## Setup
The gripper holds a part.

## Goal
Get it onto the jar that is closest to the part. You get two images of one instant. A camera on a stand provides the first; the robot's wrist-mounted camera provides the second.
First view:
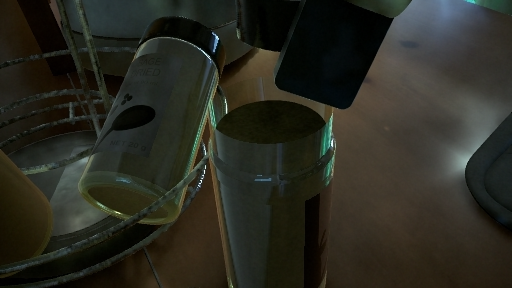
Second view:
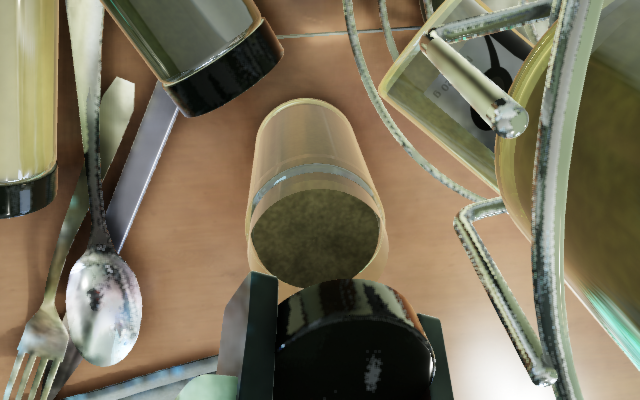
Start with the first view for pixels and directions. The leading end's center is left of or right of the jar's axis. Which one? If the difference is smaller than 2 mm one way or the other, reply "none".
Right
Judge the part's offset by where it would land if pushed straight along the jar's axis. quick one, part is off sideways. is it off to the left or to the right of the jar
to the right
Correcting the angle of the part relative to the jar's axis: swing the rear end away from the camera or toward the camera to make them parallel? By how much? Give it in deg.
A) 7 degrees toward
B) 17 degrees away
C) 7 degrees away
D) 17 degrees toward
A
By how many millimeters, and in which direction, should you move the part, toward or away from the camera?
10.8 mm toward the camera
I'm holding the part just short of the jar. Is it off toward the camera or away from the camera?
It's off away from the camera.
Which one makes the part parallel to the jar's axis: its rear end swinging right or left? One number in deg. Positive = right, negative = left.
0
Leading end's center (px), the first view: (308, 31)
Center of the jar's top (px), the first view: (270, 129)
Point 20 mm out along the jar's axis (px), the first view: (268, 75)
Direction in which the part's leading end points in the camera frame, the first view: [0.04, 0.87, 0.49]
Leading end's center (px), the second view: (337, 345)
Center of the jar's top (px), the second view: (316, 237)
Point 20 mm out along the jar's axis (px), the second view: (321, 275)
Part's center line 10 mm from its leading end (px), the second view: (345, 374)
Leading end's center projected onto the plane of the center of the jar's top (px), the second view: (328, 281)
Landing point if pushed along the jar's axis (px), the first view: (306, 111)
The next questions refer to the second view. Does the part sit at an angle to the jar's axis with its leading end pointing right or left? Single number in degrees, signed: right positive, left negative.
-6
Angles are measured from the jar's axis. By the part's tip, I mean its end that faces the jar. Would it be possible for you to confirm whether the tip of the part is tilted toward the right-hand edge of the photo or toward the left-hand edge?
It is tilted toward the left-hand edge.
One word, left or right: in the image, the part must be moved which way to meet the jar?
left
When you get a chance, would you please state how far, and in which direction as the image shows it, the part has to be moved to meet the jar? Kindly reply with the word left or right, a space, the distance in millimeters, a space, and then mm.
left 1.7 mm
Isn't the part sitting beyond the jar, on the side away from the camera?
Yes
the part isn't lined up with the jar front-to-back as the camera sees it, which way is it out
back, away from the camera
